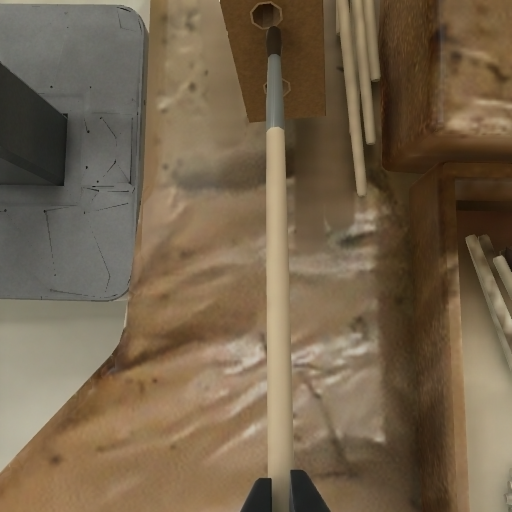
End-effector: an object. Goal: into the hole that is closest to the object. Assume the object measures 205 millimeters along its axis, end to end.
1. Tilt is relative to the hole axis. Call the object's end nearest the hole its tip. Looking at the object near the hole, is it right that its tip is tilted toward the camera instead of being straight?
No
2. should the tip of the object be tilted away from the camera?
no
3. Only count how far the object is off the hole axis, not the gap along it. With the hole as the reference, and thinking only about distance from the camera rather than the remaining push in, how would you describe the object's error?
Further from the camera than the target
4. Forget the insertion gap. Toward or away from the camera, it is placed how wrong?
Too far away from the camera
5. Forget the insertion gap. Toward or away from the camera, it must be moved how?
Toward the camera
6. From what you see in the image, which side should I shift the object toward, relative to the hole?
The left
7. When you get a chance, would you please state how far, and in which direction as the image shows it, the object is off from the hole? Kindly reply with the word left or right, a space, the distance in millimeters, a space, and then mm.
right 2.7 mm
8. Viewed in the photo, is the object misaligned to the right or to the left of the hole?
Right
